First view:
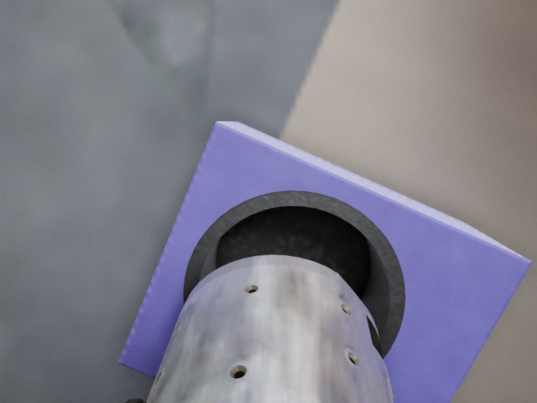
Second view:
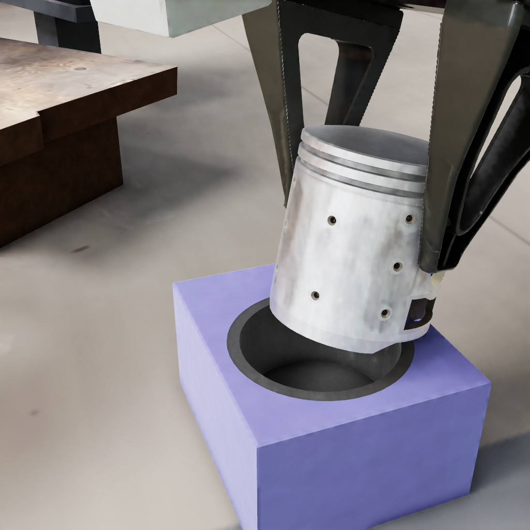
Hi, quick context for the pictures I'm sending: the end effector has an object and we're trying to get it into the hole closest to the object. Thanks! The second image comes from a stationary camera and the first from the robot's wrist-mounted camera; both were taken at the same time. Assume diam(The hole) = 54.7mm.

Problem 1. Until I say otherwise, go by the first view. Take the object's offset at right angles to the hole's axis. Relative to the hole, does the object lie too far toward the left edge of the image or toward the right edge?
It lies too far toward the left edge.
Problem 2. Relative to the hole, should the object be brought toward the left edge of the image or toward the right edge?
It should be brought toward the right edge.
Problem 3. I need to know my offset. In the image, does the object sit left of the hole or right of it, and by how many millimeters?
Left of it, 4.2 mm
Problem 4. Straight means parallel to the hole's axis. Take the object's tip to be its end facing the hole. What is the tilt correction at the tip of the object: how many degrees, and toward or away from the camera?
14° away from the camera
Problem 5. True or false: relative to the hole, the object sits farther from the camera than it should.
True
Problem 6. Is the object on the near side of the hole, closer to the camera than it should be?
No
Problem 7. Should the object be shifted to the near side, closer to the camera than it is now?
Yes
